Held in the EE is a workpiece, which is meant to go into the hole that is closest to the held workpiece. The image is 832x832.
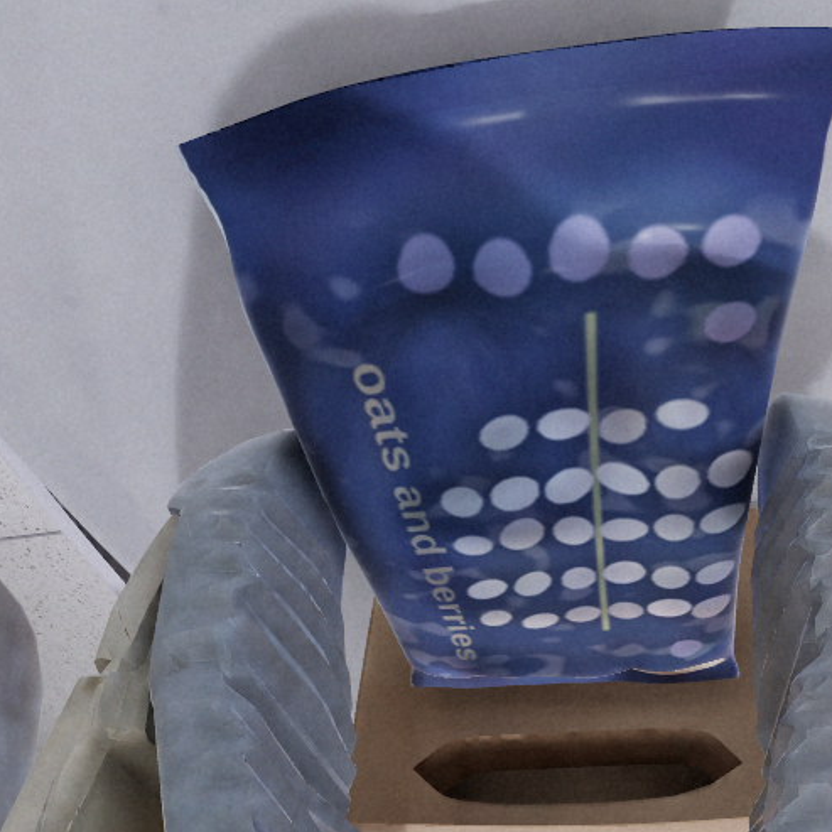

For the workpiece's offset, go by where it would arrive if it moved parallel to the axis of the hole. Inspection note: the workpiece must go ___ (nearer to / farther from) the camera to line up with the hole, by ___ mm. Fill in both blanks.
Nearer to, 14.6 mm
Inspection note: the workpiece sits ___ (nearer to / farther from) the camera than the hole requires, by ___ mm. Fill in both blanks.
Farther from, 14.6 mm
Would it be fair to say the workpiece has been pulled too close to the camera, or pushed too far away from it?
pushed
